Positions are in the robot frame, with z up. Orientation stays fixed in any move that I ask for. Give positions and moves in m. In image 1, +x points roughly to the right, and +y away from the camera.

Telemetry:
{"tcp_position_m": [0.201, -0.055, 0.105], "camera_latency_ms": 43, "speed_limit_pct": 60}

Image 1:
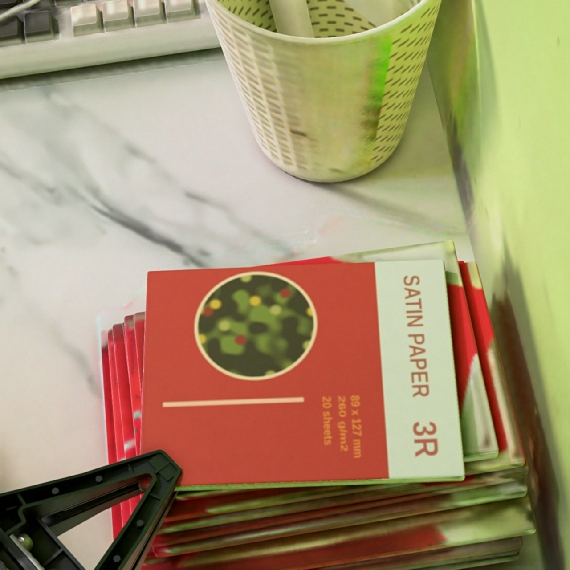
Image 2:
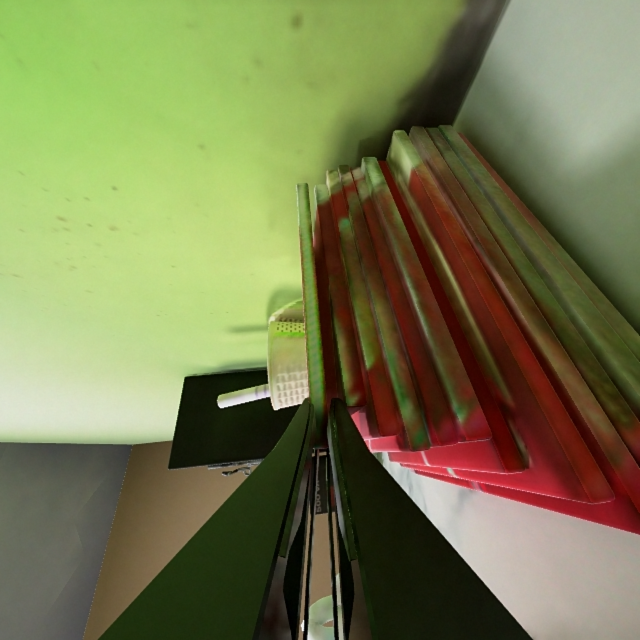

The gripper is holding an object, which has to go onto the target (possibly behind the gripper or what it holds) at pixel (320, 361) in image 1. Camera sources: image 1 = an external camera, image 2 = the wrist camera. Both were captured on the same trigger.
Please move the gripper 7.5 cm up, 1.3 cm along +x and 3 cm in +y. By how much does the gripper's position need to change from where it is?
[0.013, 0.030, 0.075]
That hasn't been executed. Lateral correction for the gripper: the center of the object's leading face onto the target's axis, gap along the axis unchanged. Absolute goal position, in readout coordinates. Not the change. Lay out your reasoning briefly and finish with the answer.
Now at [0.201, -0.055, 0.105]
Move by [0.010, 0.008, 0.000]
x: 0.201 + 0.010 = 0.211
y: -0.055 + 0.008 = -0.047
z: 0.105 + 0.000 = 0.105
Answer: [0.211, -0.047, 0.105]
